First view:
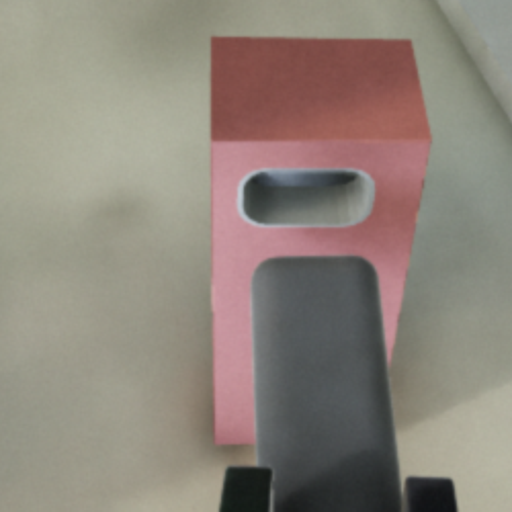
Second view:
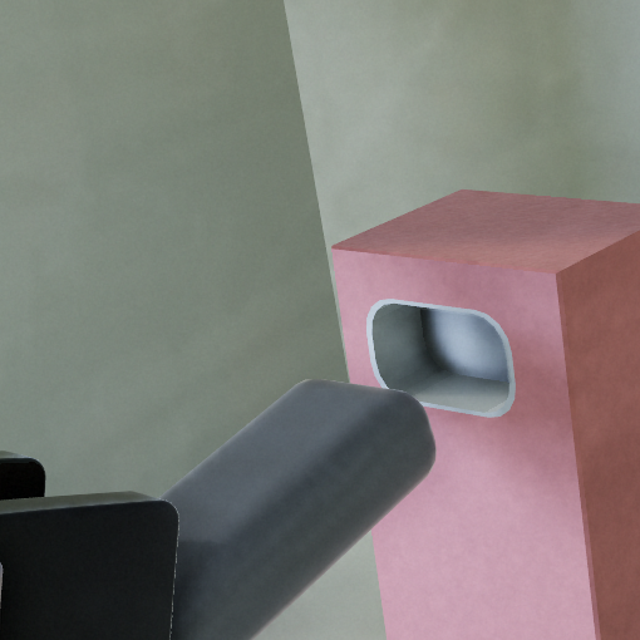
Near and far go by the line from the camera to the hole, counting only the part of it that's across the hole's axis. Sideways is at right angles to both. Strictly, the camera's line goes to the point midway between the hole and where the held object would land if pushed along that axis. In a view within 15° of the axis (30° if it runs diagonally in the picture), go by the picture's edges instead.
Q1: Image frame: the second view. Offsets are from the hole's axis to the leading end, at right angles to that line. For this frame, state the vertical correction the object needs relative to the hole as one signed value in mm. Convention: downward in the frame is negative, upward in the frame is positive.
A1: +3.0 mm
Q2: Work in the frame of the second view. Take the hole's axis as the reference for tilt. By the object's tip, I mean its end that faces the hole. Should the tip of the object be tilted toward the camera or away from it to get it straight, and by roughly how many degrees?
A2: Away from the camera, 5°
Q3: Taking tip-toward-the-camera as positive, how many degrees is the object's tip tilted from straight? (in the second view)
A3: 5 degrees
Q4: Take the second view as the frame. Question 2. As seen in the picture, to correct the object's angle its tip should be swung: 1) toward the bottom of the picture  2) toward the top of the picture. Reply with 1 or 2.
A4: 1
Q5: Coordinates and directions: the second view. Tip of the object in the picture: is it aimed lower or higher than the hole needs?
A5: higher
